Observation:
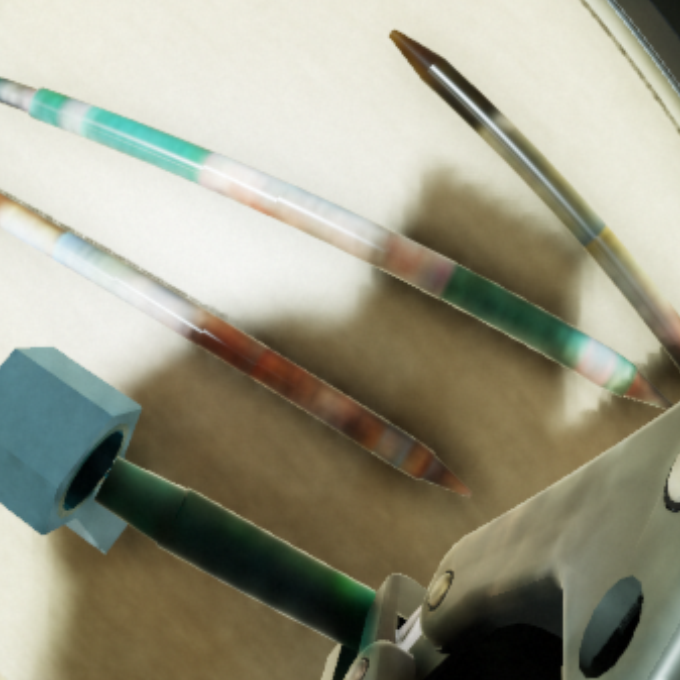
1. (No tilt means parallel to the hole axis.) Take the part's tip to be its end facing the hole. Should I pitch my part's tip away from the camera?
Yes.
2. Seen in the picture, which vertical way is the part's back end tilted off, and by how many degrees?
Up, 5.6°
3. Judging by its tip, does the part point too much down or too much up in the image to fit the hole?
down
